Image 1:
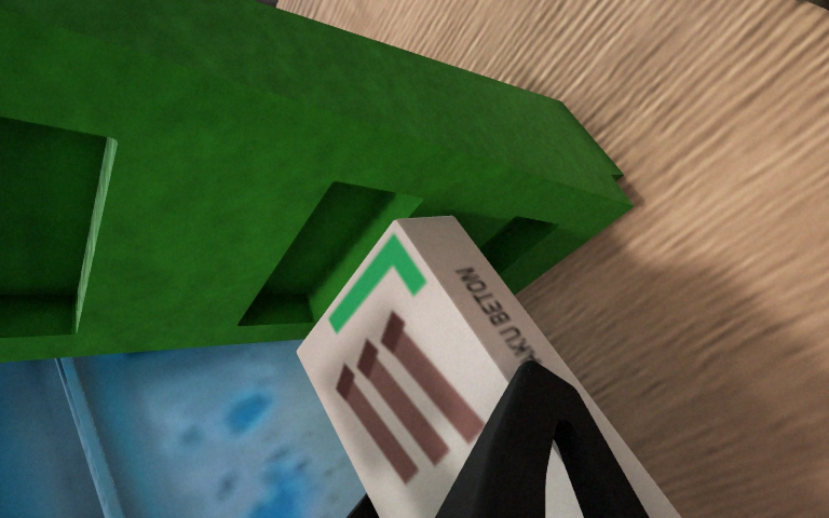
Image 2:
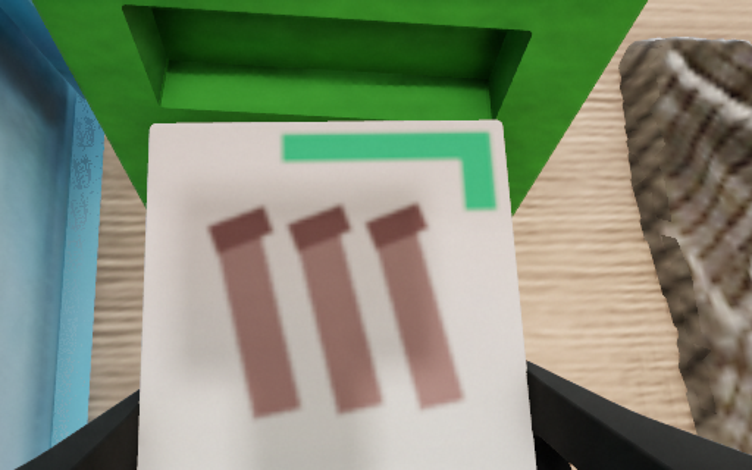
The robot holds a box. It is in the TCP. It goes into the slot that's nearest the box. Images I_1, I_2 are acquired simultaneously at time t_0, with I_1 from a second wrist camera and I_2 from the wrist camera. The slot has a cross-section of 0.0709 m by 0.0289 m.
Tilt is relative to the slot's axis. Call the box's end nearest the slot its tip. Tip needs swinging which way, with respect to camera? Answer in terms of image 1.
Away from the camera.
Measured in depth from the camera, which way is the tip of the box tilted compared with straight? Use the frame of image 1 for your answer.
Toward the camera
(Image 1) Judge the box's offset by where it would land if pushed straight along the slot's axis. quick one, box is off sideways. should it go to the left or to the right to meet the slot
to the left
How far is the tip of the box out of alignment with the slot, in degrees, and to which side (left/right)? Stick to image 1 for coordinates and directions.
11.5 degrees, left
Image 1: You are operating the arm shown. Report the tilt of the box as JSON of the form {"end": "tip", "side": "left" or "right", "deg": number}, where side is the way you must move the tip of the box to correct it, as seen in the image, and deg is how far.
{"end": "tip", "side": "right", "deg": 11.5}
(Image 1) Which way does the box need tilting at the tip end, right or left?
Right
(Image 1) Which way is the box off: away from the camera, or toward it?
away
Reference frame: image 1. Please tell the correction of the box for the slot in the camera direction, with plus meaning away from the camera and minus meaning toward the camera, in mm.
-8.4 mm
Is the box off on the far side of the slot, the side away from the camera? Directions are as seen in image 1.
Yes
